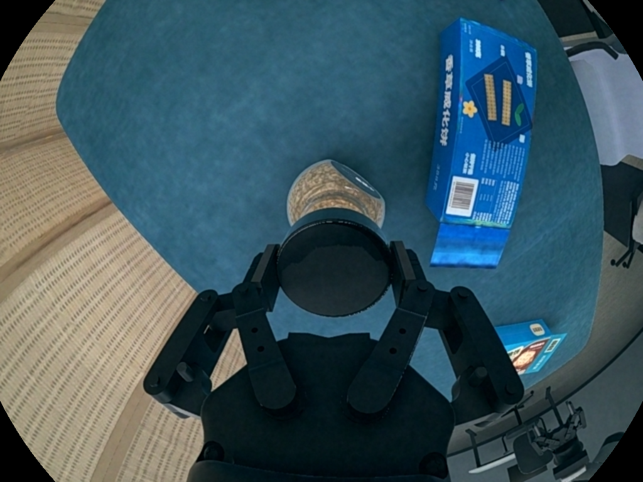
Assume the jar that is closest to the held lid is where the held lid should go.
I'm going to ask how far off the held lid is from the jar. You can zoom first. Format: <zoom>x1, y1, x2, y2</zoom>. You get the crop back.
<zoom>210, 110, 440, 340</zoom>
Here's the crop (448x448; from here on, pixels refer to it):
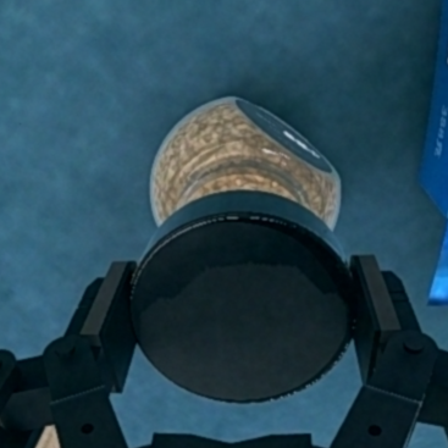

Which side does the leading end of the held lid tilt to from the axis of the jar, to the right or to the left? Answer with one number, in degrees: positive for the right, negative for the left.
0

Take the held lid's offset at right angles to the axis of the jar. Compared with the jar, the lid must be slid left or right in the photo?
Left

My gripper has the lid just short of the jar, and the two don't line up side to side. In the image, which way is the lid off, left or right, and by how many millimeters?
Right, 2 mm

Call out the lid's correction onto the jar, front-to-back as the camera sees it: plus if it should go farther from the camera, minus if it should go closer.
+7 mm

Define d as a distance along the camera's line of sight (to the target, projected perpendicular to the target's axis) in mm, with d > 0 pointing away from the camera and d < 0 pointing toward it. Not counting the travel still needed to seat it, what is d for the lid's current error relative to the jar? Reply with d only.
-7

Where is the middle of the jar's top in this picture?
(242, 237)

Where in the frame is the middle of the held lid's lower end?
(244, 288)

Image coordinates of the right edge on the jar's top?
(315, 241)

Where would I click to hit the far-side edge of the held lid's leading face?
(238, 368)

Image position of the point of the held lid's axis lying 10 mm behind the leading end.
(243, 305)

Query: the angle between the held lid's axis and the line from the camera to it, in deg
31

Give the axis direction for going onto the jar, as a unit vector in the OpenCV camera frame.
[0.08, -0.46, 0.88]

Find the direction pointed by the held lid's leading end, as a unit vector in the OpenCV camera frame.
[0.08, -0.45, 0.89]

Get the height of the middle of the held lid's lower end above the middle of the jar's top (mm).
52

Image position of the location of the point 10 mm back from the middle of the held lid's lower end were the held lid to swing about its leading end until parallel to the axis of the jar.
(243, 306)

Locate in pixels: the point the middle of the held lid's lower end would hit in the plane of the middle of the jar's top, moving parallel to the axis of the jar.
(247, 221)

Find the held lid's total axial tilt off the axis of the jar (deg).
1
